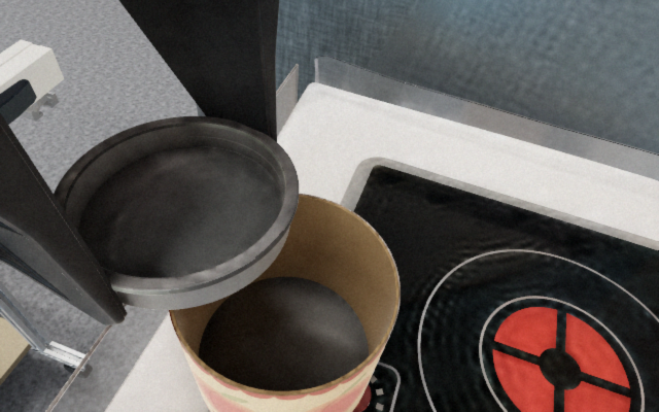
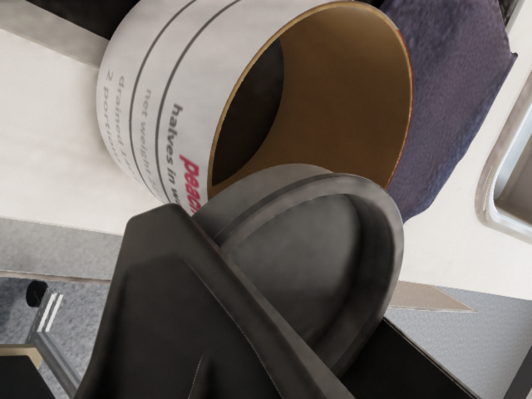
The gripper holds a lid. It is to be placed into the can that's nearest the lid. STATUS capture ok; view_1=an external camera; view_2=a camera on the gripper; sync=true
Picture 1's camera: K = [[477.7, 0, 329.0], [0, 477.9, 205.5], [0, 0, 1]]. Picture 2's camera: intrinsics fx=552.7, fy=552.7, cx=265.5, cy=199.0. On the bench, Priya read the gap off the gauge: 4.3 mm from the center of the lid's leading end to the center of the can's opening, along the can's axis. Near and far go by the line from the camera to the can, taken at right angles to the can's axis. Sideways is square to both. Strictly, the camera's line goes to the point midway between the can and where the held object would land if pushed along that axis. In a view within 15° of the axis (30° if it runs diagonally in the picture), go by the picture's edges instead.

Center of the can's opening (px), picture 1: (286, 279)
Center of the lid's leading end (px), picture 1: (186, 218)
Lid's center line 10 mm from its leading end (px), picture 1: (180, 195)
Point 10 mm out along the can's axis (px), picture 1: (287, 259)
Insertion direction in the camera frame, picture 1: [-0.08, 0.64, 0.77]
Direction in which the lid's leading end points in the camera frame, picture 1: [-0.04, 0.68, 0.73]
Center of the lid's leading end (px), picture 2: (259, 288)
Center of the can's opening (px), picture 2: (323, 149)
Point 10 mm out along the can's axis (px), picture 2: (356, 164)
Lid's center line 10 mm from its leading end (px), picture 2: (288, 314)
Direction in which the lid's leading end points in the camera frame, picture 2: [-0.60, -0.43, 0.67]
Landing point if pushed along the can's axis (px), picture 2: (247, 279)
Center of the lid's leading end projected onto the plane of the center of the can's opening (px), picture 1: (188, 227)
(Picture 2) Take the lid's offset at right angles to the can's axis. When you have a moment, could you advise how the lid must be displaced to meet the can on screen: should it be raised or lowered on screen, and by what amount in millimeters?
Raised, 34 mm
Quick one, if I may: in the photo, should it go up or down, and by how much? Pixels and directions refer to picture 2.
Up, 34 mm
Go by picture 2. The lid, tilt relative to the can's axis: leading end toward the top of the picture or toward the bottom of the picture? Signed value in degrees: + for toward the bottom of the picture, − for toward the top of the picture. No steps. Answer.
-4
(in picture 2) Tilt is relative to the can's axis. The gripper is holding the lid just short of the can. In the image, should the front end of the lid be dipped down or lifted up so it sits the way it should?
down
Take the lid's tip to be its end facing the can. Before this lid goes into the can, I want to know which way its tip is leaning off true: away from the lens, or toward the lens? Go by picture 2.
Away from the lens
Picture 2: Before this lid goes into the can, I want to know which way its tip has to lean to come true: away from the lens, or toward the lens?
Toward the lens
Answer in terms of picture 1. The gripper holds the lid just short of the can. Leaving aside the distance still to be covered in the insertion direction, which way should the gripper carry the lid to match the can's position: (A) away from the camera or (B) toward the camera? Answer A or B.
B
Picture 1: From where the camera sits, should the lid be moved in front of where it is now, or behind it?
in front
